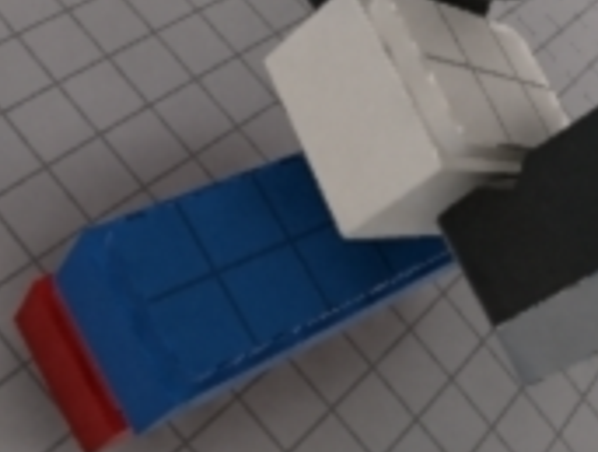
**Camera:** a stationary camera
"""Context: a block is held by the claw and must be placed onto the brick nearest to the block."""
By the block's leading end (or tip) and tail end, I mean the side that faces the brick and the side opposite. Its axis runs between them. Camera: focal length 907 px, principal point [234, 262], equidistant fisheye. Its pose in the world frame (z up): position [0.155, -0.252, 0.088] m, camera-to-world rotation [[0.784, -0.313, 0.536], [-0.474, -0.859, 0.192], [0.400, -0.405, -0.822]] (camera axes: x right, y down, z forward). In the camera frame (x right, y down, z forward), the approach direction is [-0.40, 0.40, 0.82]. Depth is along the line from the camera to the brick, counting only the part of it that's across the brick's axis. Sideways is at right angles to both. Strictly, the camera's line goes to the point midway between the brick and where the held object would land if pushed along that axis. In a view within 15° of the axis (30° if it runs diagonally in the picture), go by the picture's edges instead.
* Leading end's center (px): [393, 152]
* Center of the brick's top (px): [356, 211]
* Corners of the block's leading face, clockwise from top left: [261, 58], [428, 89], [500, 232], [343, 238]
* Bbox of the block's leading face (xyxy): [261, 58, 500, 238]
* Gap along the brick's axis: 7 mm
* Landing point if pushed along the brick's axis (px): [349, 192]
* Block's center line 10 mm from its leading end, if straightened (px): [461, 87]
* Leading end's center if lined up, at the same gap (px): [401, 172]
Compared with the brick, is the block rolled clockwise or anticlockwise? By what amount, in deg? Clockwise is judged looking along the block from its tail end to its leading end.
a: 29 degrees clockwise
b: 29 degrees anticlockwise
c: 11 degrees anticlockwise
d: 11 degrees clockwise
d
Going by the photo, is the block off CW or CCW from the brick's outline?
It's off 11° CW.
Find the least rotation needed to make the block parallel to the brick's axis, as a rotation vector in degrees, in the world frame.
[-1, -16, 0]
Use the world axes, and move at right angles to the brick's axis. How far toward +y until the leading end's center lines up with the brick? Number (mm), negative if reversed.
-2
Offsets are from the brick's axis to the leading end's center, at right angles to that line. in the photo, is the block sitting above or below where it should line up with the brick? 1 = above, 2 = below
1
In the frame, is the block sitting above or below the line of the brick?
Above
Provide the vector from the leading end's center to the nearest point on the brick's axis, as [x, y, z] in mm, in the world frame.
[-0.4, -1.9, 0.0]
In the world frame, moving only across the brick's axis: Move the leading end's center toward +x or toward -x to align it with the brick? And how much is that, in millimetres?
0 mm
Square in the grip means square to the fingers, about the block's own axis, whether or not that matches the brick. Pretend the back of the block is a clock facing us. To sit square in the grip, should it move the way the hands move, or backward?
It should move backward, 8°.
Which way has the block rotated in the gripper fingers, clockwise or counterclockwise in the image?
Clockwise
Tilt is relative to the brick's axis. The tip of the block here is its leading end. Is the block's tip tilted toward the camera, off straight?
Yes.
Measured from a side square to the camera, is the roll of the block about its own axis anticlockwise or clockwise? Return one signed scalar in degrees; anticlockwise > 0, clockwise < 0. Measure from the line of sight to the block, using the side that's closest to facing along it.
-22
